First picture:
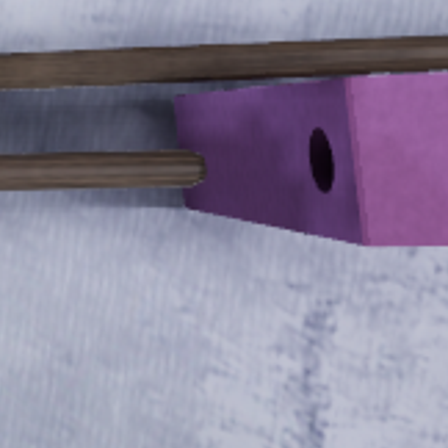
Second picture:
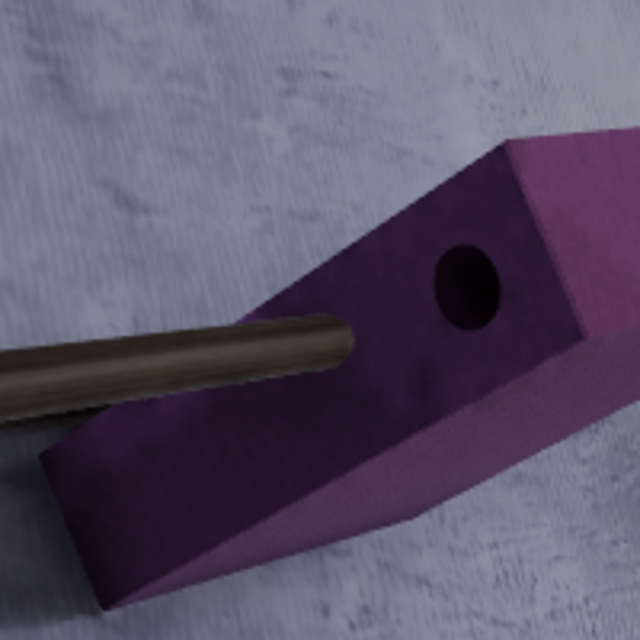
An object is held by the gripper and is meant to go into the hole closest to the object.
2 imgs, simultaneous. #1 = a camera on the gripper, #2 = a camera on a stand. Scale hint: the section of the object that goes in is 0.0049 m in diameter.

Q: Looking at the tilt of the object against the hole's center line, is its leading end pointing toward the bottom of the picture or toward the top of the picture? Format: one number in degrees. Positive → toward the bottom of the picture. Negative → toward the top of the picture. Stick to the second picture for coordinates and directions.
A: 2
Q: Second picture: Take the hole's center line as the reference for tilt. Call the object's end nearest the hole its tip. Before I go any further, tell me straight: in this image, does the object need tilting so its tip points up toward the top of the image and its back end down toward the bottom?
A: Yes
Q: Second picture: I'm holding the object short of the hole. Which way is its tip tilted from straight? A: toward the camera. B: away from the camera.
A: B
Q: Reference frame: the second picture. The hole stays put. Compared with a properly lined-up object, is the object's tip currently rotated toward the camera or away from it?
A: The tip is rotated 4° away from the camera.
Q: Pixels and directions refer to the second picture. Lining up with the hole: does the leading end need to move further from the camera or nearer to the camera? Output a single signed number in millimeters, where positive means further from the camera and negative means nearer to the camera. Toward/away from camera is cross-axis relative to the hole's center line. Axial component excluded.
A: -6.0
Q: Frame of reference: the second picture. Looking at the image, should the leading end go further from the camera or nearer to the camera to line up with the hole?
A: nearer
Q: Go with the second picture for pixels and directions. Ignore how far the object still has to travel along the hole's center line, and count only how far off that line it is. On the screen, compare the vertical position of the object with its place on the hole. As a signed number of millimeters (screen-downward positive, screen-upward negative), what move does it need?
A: -2.4 mm
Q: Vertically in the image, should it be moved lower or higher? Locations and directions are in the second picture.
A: Higher
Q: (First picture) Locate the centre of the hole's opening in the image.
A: [321, 160]
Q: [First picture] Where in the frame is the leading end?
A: [201, 167]
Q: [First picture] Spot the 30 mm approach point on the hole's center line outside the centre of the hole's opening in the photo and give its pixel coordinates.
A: [45, 169]
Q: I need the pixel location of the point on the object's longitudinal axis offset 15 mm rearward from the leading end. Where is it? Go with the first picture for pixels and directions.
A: [72, 170]
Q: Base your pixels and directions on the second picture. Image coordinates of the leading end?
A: [338, 339]
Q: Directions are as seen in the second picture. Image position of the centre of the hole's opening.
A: [466, 287]
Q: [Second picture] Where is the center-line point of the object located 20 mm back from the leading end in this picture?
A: [180, 361]
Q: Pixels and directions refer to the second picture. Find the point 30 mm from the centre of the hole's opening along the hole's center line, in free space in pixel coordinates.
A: [226, 330]
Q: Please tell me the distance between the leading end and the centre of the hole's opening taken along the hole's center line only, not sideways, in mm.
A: 11.1
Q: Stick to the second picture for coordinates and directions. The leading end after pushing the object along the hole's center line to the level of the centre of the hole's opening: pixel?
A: [420, 323]
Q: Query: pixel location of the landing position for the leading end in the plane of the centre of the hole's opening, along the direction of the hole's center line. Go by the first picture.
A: [302, 164]
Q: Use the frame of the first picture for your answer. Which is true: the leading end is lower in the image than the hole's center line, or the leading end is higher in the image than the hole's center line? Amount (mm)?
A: 0.4 mm lower
